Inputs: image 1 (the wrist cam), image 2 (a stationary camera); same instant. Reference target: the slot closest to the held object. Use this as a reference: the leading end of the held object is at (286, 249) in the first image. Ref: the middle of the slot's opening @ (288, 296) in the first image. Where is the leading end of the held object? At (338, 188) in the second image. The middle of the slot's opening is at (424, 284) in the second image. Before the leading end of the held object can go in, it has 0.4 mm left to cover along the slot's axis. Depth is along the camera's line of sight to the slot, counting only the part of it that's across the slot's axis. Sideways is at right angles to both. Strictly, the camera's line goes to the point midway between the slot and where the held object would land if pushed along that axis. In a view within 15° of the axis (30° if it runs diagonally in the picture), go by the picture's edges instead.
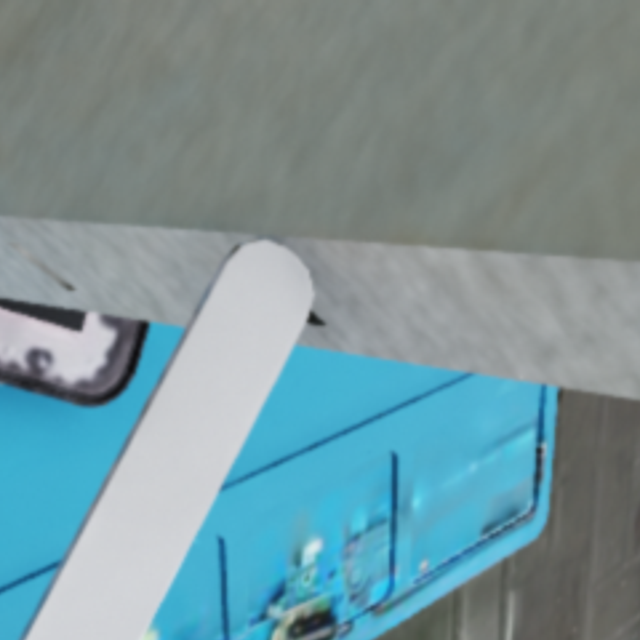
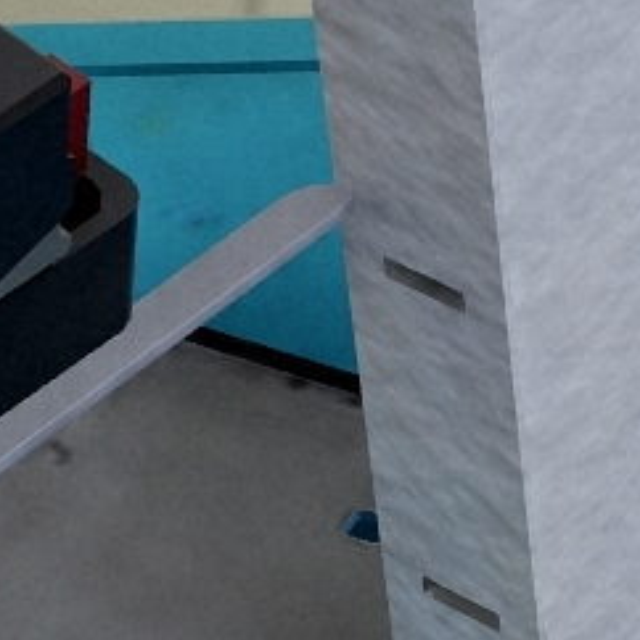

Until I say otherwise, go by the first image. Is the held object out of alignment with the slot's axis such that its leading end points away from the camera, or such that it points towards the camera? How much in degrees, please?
Towards, 0.9 degrees
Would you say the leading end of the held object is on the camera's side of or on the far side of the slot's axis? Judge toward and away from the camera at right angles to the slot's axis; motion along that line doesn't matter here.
Camera's side
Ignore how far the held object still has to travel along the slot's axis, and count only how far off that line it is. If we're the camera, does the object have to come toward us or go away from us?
away from us
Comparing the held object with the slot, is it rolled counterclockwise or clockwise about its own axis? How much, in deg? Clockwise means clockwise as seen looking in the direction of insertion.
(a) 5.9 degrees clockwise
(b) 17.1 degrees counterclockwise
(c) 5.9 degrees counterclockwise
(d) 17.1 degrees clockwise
b
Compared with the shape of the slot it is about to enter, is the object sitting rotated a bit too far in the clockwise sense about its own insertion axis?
No
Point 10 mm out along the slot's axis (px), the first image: (224, 421)
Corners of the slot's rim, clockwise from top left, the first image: (246, 264), (265, 266), (328, 326), (309, 324)
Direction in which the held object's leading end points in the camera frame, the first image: [0.46, -0.88, 0.10]
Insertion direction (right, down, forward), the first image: [0.46, -0.88, 0.11]
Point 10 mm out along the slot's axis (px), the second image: (329, 354)
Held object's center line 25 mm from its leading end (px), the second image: (92, 369)
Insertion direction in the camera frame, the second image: [0.61, -0.50, 0.61]
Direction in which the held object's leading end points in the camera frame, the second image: [0.61, -0.52, 0.61]
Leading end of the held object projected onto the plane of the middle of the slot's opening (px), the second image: (343, 185)
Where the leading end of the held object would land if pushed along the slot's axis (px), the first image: (289, 243)
